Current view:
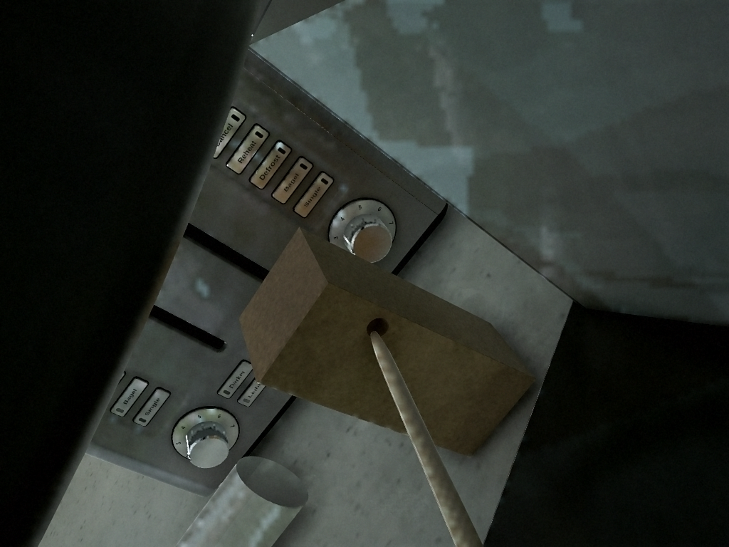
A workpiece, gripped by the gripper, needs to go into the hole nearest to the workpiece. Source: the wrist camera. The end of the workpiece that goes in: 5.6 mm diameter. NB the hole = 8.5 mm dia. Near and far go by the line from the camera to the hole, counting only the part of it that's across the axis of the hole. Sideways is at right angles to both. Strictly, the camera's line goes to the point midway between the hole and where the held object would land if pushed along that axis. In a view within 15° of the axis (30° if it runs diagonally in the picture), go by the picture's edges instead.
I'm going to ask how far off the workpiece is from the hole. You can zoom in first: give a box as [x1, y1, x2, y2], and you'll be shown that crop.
[320, 280, 420, 380]
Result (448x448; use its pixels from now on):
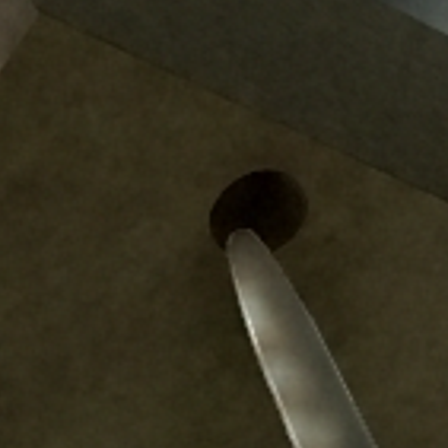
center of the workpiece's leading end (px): [239, 237]
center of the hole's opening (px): [258, 213]
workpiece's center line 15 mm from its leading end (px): [286, 341]
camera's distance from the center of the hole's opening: 25.4 cm
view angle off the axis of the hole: 39°
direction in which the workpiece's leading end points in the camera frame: [-0.23, -0.46, 0.86]
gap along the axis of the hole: 1.2 mm
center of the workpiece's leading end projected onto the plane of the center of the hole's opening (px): [235, 229]
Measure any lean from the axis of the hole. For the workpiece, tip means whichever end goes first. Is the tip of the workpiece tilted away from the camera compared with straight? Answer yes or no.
yes
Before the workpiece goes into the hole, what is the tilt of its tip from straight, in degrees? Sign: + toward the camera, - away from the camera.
-4°
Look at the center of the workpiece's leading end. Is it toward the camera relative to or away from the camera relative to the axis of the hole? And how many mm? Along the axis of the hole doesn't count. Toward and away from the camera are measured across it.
away, 0.2 mm
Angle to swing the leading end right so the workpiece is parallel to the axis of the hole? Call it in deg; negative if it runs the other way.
-3
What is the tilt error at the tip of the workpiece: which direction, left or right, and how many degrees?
Right, 3°
